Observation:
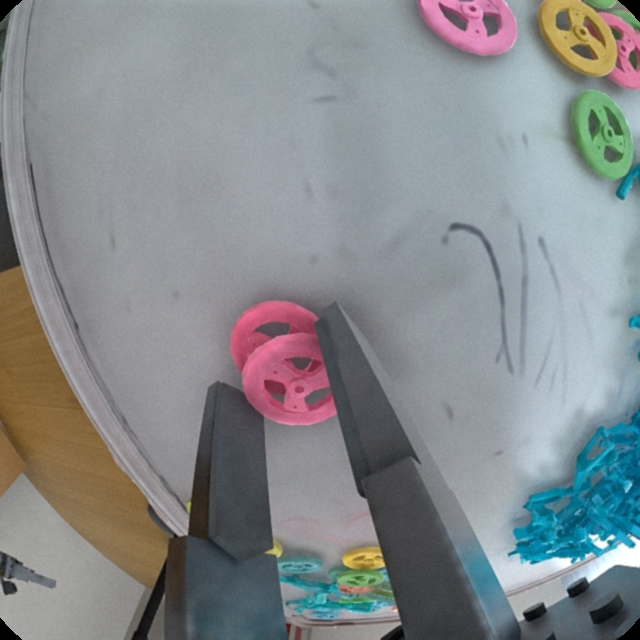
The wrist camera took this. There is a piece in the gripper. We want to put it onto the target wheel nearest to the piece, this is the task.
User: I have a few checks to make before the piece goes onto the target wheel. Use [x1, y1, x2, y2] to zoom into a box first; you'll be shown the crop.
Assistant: [180, 240, 420, 480]
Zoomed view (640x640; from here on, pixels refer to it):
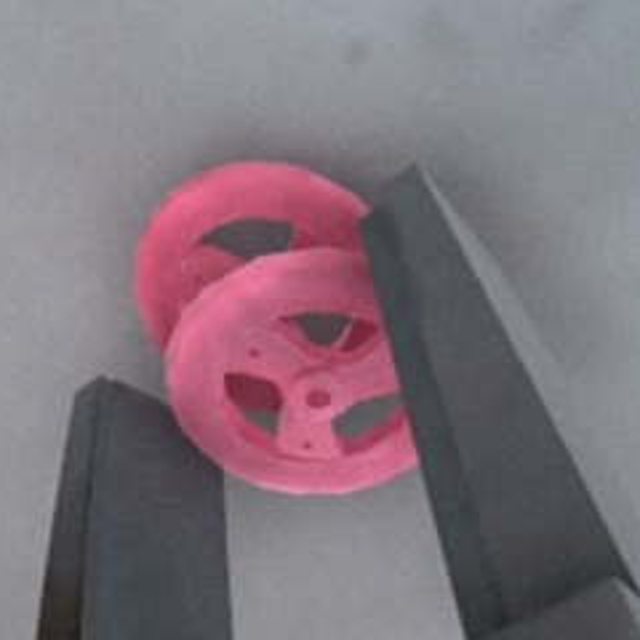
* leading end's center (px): (317, 367)
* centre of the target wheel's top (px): (262, 306)
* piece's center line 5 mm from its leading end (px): (318, 399)
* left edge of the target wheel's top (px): (133, 260)
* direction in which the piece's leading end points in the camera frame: [-0.08, -0.47, 0.88]
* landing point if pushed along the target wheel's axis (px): (323, 343)
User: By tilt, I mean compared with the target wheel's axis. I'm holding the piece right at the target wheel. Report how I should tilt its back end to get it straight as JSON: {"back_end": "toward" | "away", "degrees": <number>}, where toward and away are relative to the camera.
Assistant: {"back_end": "toward", "degrees": 3}
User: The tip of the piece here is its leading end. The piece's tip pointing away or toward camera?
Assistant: toward
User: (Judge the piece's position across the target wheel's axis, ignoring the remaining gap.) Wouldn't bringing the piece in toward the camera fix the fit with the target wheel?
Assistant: Yes
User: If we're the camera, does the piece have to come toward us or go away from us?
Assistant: toward us
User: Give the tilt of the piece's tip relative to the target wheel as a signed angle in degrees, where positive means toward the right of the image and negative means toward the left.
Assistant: -11°
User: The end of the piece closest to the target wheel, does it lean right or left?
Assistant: It leans left.
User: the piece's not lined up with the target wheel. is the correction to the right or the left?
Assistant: to the left
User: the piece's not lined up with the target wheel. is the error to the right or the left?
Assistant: to the right
